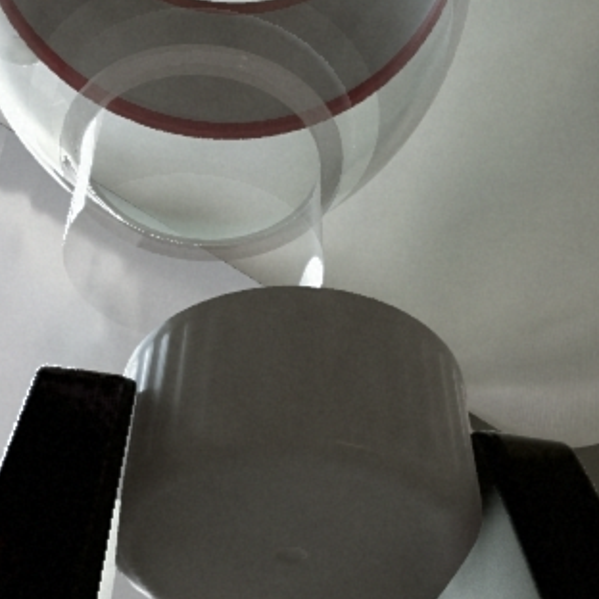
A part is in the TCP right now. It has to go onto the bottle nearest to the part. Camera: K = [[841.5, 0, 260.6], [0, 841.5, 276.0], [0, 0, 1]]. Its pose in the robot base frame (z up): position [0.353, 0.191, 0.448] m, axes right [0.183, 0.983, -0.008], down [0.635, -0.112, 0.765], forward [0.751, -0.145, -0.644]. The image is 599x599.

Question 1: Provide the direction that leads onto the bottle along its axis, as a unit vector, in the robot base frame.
[0.00, 0.00, -1.00]
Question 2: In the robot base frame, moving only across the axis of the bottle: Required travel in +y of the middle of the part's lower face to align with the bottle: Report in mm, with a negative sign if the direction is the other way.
-8.5
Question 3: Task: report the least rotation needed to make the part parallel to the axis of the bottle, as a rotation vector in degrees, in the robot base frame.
[0, 7, 0]
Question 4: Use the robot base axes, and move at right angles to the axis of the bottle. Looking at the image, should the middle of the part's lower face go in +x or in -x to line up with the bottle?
-x
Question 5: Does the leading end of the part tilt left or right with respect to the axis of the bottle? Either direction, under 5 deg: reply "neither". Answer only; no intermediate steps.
neither
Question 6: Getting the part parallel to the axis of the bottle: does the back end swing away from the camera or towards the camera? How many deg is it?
7 deg away
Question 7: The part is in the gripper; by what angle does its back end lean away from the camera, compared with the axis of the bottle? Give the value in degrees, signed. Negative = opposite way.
-7
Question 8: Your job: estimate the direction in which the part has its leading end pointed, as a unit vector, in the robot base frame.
[0.12, 0.00, -0.99]
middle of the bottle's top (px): [201, 172]
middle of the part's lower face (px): [292, 409]
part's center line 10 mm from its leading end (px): [291, 520]
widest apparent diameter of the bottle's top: 286 px
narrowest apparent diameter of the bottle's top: 211 px
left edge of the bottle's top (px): [58, 168]
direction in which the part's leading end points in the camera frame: [0.03, -0.68, 0.73]
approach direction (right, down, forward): [0.01, -0.76, 0.64]
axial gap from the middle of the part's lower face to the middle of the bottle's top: 27.4 mm
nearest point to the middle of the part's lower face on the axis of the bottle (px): [183, 406]
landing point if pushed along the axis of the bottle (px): [287, 175]
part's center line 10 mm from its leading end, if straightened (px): [294, 528]
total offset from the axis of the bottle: 8.7 mm
